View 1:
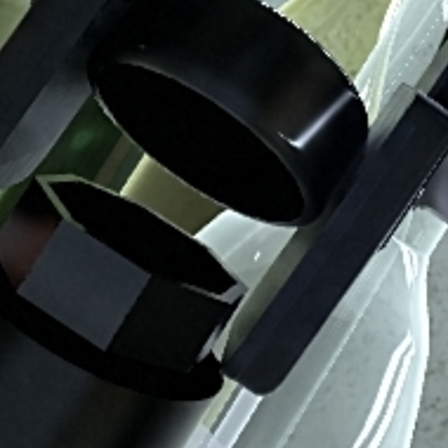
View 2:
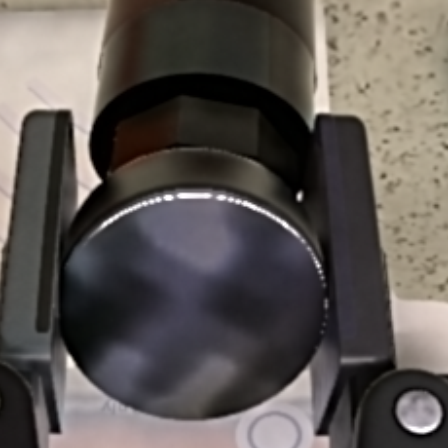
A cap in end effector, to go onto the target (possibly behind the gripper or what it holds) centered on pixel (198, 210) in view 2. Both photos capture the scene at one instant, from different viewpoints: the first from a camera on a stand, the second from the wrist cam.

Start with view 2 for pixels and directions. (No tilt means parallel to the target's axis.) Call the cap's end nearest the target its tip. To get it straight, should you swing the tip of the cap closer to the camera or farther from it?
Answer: closer
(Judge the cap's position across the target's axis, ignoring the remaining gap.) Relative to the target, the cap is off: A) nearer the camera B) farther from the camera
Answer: A
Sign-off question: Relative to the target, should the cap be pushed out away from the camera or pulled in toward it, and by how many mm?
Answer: Out away from the camera, 3 mm
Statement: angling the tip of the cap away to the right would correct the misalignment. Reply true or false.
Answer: true
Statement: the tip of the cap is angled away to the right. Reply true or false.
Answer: false
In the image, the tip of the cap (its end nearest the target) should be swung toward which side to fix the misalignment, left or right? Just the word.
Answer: right
